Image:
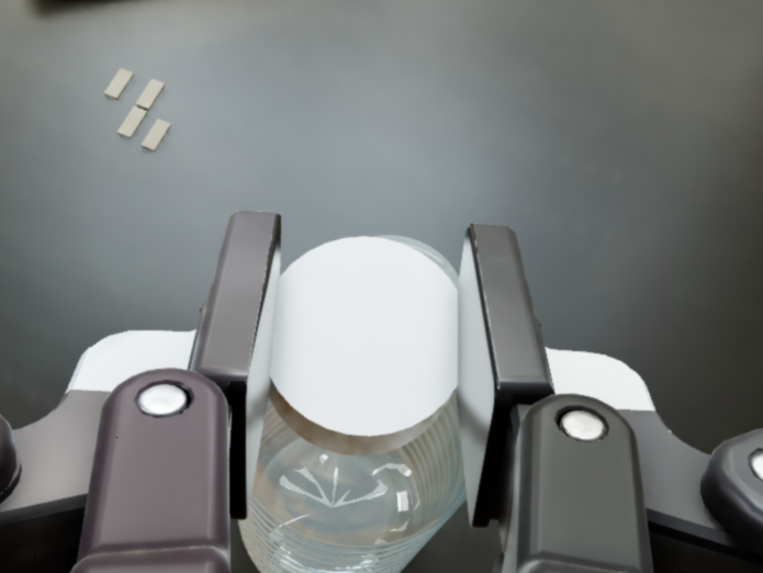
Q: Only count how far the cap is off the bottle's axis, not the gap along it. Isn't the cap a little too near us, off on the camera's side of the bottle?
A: Yes
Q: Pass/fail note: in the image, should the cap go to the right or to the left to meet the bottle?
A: To the right
